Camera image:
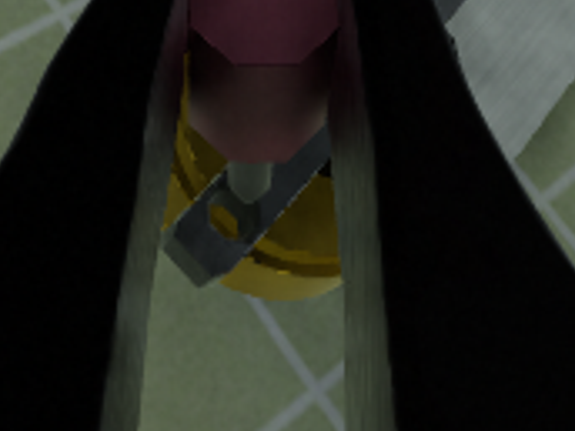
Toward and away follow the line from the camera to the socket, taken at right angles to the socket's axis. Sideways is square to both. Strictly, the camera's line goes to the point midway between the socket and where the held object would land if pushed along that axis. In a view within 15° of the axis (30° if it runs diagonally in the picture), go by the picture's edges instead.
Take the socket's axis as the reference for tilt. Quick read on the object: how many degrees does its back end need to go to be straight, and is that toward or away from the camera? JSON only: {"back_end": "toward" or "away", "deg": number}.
{"back_end": "away", "deg": 14}

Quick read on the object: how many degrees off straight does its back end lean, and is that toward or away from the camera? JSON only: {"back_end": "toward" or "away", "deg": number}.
{"back_end": "toward", "deg": 14}

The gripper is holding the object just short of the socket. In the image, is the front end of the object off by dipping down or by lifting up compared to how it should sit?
down
